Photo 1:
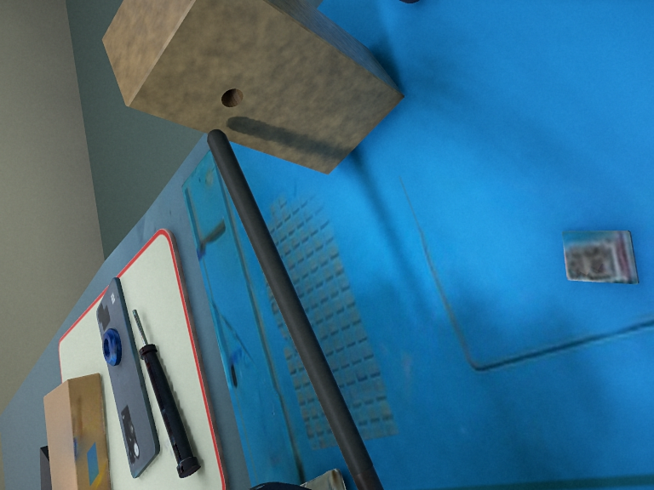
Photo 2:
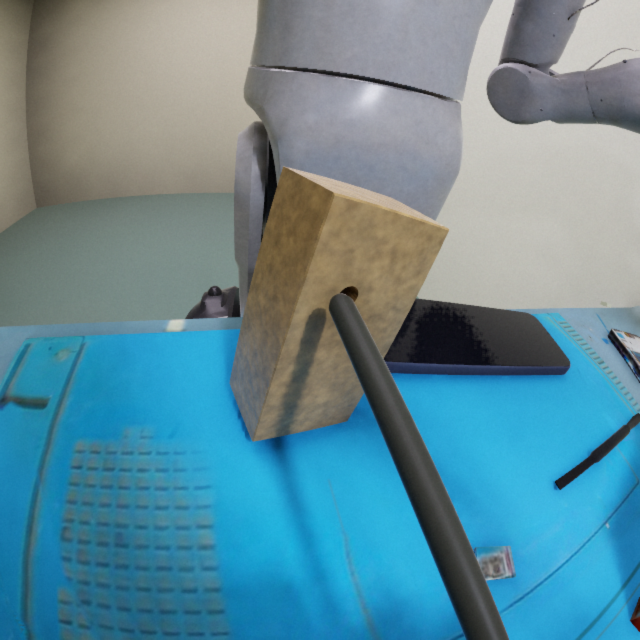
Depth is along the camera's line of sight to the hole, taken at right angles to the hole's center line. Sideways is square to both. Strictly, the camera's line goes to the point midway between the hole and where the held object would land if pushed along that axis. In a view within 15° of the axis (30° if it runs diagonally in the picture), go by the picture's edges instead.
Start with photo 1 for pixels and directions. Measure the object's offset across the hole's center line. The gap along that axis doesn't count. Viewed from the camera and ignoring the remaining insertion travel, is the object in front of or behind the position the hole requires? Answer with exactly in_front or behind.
behind

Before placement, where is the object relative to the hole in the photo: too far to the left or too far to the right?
It's too far to the left.

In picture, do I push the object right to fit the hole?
Yes

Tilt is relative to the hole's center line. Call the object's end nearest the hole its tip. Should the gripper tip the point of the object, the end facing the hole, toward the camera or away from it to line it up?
Away from it

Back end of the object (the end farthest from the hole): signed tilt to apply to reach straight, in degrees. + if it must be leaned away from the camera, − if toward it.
-12°
